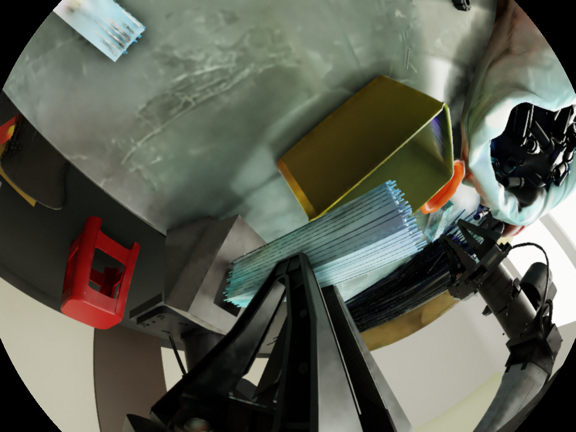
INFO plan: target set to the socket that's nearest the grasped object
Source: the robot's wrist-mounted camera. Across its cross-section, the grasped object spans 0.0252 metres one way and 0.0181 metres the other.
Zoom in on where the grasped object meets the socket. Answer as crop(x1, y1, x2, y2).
crop(190, 160, 420, 390)
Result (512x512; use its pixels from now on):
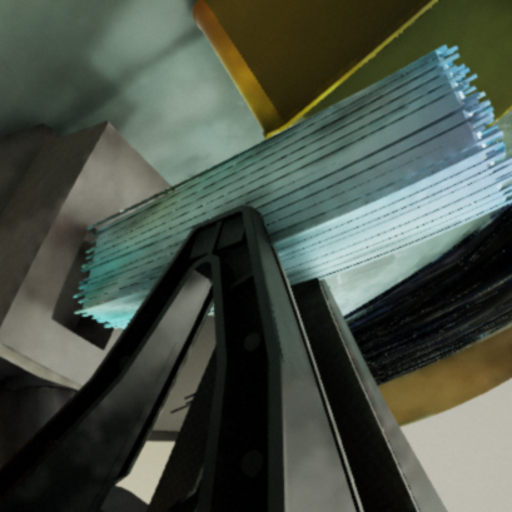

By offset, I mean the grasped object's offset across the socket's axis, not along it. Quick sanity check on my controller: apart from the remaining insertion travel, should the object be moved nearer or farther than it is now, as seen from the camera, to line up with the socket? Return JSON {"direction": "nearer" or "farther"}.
{"direction": "farther"}

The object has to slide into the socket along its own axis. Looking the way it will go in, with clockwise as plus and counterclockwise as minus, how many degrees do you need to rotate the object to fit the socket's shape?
+5.3°

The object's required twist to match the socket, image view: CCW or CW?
CW

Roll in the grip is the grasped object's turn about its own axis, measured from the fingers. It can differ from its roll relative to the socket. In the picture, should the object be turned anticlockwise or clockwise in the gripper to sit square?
clockwise

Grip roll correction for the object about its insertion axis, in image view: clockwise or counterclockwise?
clockwise

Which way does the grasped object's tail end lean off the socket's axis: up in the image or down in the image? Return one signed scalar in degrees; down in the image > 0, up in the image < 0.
-14.0

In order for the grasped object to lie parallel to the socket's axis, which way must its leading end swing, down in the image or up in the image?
up

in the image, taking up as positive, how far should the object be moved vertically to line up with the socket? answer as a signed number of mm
-2 mm
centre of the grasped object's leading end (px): (104, 281)
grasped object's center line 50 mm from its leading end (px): (258, 220)
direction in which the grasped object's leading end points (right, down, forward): [-0.75, 0.44, 0.49]
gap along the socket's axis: 4 mm
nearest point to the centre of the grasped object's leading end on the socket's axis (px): (106, 289)
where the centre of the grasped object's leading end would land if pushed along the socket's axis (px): (94, 281)
